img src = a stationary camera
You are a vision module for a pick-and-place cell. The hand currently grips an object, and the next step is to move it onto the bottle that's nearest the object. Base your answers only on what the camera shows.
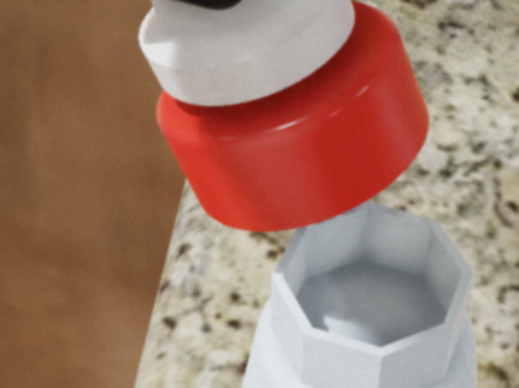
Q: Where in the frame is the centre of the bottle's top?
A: (373, 274)
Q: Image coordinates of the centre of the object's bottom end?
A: (312, 149)
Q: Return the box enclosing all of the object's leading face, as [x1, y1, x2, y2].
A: [196, 77, 428, 231]
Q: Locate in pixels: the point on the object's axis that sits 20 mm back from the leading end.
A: (258, 27)
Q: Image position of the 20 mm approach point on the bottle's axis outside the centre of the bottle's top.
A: (384, 174)
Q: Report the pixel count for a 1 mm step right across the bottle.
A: 7.3
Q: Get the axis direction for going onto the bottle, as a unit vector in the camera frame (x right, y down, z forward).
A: [-0.15, 0.68, 0.72]
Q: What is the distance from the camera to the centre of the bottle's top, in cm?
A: 18.5 cm
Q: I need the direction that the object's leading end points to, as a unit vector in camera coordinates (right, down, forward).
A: [0.24, 0.75, 0.61]
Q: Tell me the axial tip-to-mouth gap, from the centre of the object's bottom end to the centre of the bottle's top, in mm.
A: 12.6 mm
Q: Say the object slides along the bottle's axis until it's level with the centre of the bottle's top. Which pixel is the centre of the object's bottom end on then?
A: (309, 211)
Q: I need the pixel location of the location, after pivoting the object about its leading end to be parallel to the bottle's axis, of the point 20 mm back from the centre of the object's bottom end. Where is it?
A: (317, 37)
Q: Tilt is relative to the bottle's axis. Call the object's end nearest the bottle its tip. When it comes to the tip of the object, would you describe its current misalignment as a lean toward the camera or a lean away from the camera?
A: Toward
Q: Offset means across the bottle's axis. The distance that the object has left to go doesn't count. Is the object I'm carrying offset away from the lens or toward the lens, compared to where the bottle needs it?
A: It's offset away from the lens.
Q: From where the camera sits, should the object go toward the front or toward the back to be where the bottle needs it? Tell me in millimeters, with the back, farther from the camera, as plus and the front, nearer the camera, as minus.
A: -10.7 mm
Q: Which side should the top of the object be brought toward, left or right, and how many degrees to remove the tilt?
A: Right, 22.4°
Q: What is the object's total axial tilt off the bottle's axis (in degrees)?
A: 24.1 degrees
